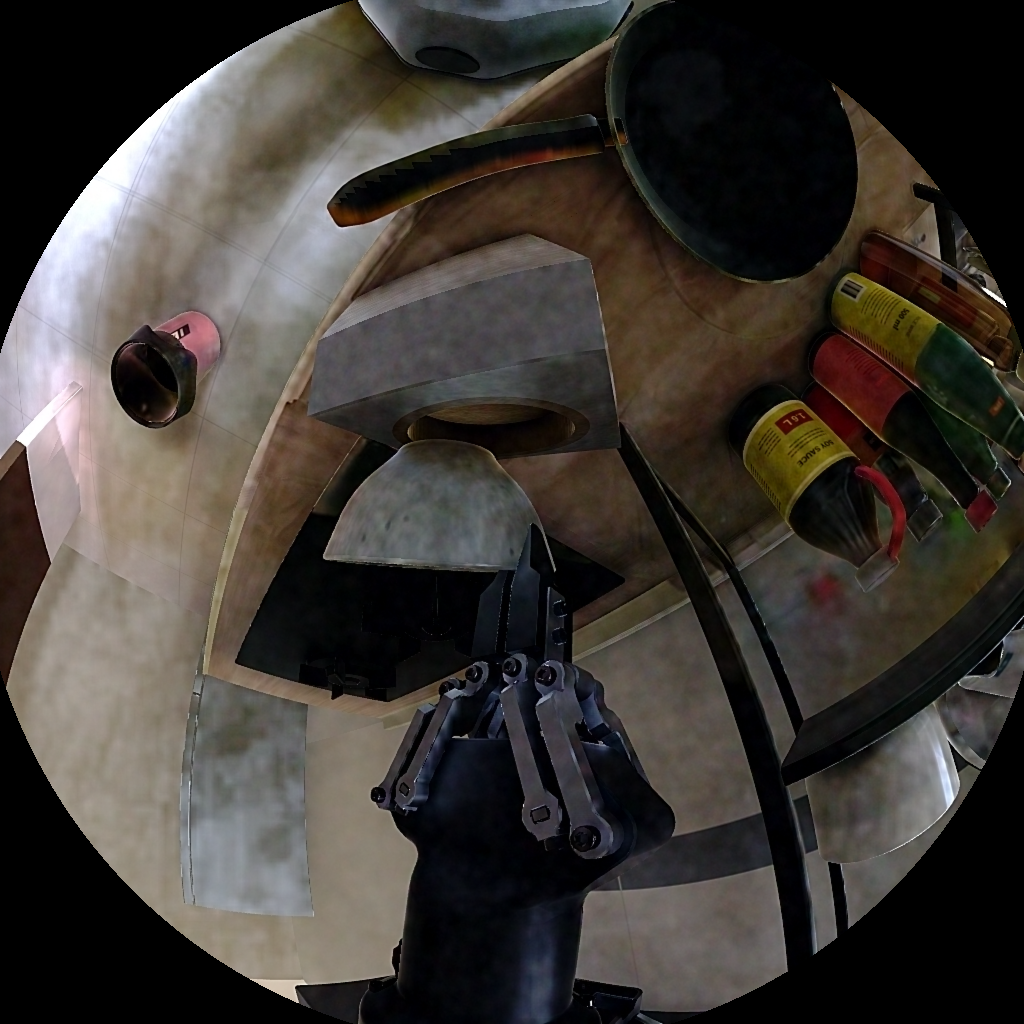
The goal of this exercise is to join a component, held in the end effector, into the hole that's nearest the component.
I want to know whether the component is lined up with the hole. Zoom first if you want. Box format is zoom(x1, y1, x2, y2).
zoom(80, 260, 590, 770)
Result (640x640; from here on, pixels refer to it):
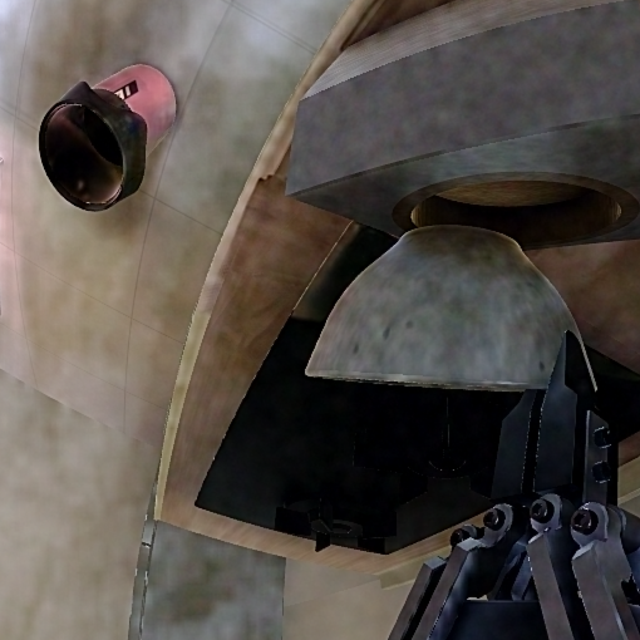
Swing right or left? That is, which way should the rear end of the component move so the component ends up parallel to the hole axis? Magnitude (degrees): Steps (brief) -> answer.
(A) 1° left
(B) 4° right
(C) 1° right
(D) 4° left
Leading end at [460, 246]
50 mm back along its center line: [451, 369]
If it were straight, that would be at [462, 369]
The difference has a component of 9.9 px left
At about 2.52 px/mm, that's 9.9 / 2.52 = 3.9 mm
Its rear end leans asin(3.9 / 50) = 4° that way, so its leading end points right
=> B
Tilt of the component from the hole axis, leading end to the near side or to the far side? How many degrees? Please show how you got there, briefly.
If it were straight, the component would be seen about 76° from end-on
It's seen about 72° from end-on
Its rear end leans 76 - 72 = 4° to the near side, so its leading end points to the far side
=> far side, 4°
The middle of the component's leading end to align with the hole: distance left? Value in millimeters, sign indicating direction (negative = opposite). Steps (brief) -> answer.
Leading end at [460, 246], hole at [516, 218]
Gap along the axis ≈ 12.1 mm
Pushed straight in, it lands at [460, 218]
Its miss has a component of 56.0 px left
Scale that way ≈ 2.4 px/mm
Offset = 56.0 / 2.4 = 23.3 mm
=> -23.3
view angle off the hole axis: 73°
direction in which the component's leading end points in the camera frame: [0.03, -0.98, 0.17]
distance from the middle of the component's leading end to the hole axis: 23.5 mm
